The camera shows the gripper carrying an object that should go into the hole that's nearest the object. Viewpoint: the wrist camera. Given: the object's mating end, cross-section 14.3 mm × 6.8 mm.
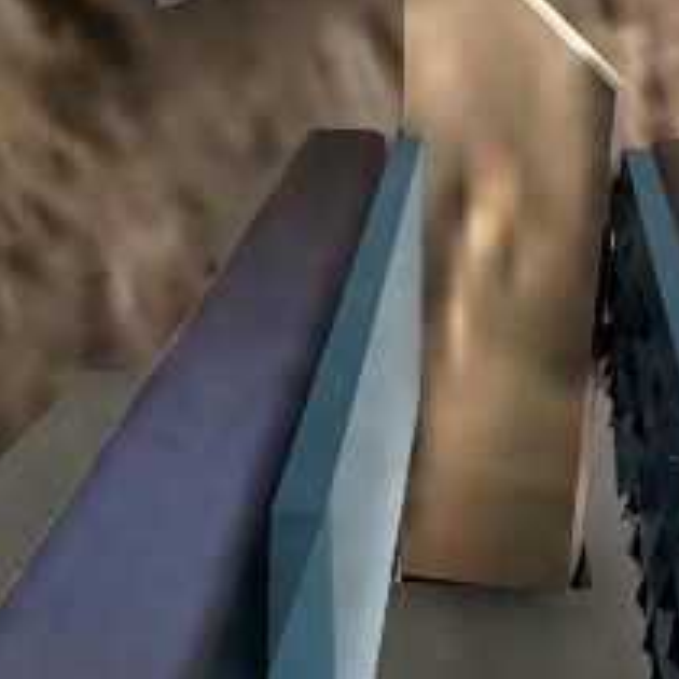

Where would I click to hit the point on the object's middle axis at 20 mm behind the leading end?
[502, 332]
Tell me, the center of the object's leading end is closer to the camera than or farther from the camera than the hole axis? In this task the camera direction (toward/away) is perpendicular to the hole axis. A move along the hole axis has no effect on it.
Closer
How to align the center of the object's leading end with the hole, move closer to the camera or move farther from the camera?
Farther
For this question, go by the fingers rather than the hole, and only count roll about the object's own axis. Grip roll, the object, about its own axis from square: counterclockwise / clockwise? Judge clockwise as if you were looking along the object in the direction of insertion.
Clockwise
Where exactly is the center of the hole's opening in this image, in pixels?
[493, 561]
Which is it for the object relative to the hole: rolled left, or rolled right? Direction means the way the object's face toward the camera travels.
Left
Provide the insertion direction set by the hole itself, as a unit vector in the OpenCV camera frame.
[-0.03, 0.97, 0.24]
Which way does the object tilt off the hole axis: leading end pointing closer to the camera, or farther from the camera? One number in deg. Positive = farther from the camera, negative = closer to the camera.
0
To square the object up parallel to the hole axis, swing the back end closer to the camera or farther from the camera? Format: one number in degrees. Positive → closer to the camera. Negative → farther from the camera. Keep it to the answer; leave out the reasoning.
0
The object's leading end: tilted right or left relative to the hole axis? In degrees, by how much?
0°
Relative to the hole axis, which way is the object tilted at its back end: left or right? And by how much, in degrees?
0°
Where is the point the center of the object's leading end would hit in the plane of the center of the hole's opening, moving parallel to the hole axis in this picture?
[490, 581]
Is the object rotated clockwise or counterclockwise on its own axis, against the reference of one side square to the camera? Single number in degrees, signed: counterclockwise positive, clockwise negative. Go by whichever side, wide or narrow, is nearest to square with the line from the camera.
-11
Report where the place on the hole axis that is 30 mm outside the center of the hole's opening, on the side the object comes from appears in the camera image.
[507, 213]
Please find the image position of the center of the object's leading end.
[491, 567]
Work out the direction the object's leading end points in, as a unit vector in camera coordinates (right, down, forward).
[-0.04, 0.97, 0.24]
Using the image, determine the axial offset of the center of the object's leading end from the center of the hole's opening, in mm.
1
